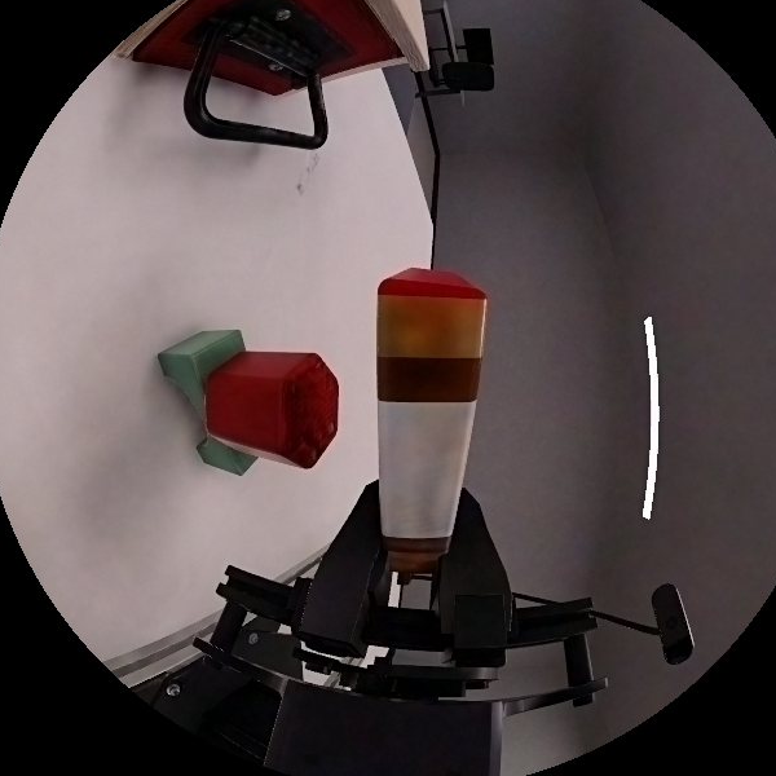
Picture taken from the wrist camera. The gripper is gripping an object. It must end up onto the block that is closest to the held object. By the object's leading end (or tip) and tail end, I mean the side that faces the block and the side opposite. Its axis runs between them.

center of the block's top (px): (315, 411)
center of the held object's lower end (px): (392, 418)
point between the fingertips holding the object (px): (416, 511)
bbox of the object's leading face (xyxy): [372, 264, 405, 573]
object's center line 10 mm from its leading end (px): (430, 421)
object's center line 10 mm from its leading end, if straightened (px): (429, 421)
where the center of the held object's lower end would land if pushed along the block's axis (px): (286, 406)
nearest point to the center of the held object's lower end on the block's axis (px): (408, 421)
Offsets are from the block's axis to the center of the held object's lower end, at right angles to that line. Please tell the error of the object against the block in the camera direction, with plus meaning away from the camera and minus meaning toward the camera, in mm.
-18 mm
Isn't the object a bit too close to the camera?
Yes
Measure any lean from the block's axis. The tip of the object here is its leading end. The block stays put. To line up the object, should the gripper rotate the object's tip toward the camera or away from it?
Rotate the tip 11° away from the camera.
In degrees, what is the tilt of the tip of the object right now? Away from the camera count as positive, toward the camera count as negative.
-11°
